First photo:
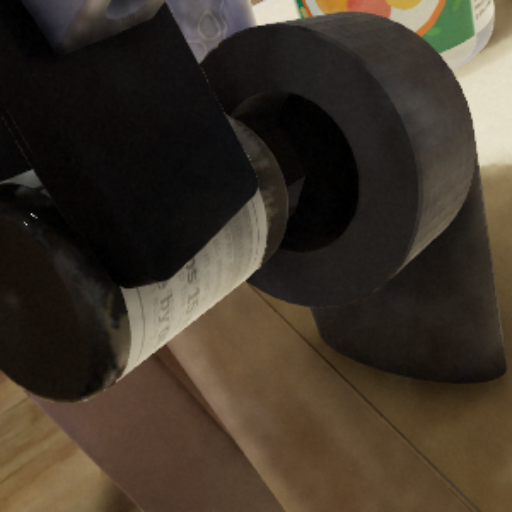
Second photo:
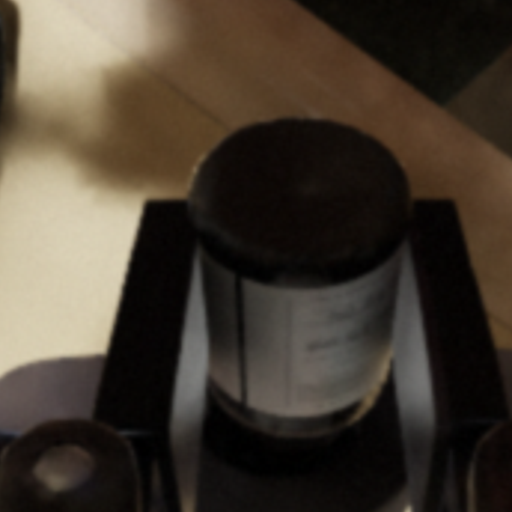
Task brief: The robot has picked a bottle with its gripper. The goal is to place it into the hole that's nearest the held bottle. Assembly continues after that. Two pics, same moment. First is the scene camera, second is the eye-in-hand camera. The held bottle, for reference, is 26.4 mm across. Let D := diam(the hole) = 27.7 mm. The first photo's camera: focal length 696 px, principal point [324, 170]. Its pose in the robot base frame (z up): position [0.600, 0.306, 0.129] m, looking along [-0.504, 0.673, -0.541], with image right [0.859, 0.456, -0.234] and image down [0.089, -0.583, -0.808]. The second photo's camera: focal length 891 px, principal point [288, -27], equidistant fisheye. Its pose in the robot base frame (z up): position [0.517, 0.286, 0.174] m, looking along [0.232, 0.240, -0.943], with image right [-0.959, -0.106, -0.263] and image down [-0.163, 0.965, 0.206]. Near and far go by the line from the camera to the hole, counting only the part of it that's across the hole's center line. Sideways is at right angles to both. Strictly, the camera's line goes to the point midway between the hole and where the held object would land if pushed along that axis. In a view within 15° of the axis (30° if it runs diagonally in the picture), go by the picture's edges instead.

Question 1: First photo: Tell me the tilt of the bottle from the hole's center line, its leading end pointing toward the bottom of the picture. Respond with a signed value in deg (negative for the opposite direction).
-3.7
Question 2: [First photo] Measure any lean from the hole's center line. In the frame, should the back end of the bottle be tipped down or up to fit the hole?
up
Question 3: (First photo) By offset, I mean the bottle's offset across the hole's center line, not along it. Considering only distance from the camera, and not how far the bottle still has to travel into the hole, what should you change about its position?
Move it closer to the camera
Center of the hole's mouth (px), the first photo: [284, 173]
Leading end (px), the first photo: [255, 169]
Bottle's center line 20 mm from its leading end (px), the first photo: [173, 216]
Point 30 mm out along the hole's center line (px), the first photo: [156, 236]
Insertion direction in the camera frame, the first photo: [0.51, -0.27, 0.82]
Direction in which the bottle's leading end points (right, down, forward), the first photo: [0.49, -0.33, 0.81]
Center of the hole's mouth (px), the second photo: [277, 398]
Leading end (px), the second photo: [294, 399]
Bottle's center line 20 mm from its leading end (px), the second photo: [296, 320]
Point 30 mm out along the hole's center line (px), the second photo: [276, 286]
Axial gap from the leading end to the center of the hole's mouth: 0.38 cm
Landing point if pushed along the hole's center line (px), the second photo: [294, 411]
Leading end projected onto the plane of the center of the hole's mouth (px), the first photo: [268, 163]
